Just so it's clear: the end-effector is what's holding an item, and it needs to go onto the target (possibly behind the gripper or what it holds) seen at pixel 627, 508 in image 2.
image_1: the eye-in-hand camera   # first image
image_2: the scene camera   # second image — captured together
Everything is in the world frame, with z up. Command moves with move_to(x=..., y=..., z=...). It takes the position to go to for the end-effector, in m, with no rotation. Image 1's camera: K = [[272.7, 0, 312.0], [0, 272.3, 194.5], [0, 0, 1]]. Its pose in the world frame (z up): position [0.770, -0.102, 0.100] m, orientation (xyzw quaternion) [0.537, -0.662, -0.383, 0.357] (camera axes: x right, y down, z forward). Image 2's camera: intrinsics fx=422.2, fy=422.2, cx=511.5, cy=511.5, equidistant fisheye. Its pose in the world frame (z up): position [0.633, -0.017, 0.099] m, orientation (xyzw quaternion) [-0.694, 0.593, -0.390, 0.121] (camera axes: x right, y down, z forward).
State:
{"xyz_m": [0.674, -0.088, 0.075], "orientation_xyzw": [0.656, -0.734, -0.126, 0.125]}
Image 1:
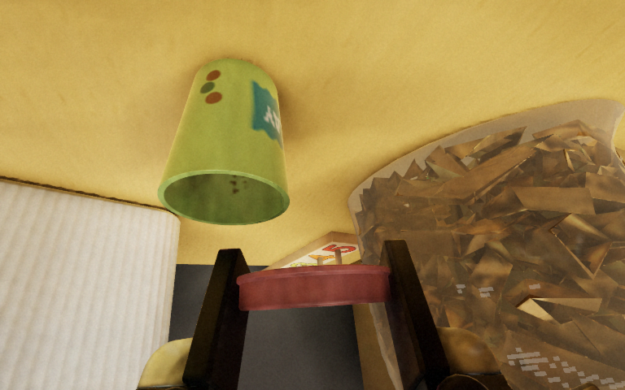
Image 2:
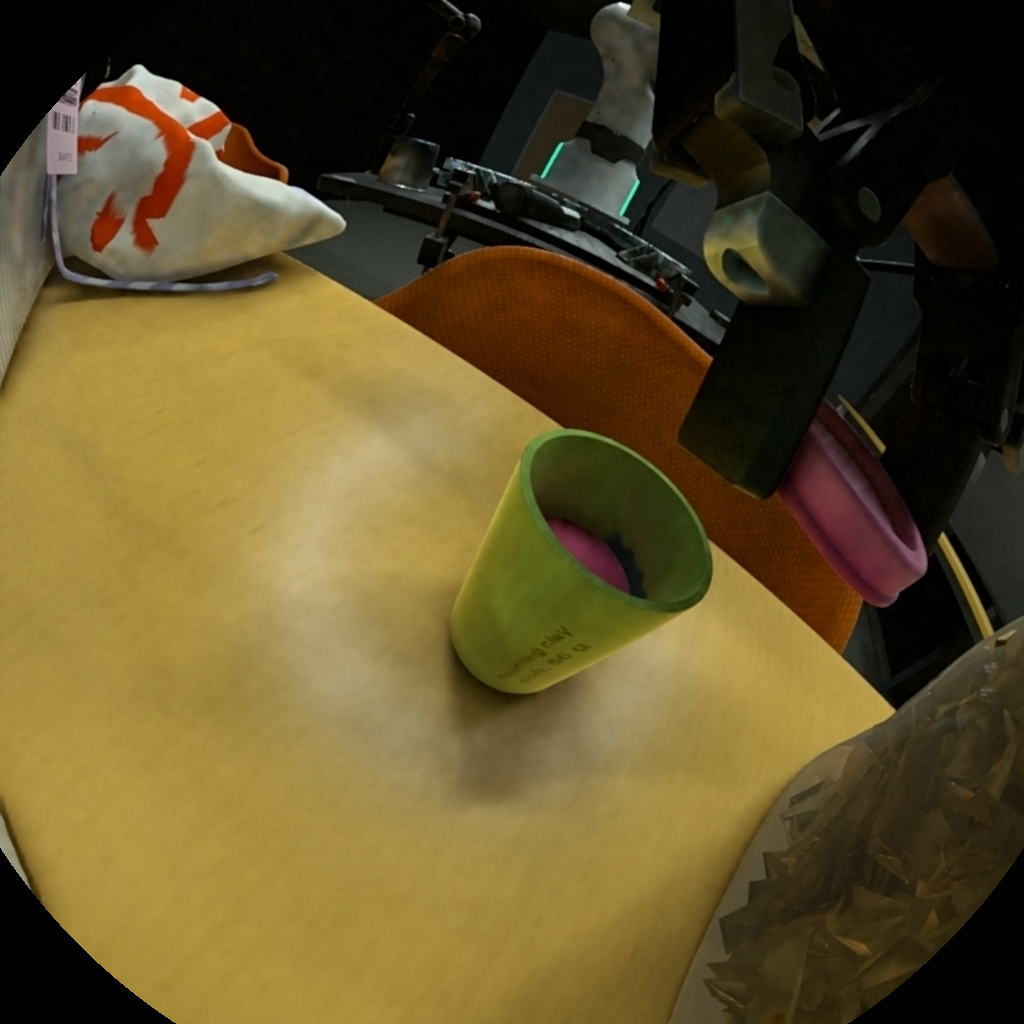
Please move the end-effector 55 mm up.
move_to(x=0.674, y=-0.088, z=0.130)

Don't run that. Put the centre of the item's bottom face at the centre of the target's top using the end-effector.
move_to(x=0.682, y=-0.059, z=0.048)
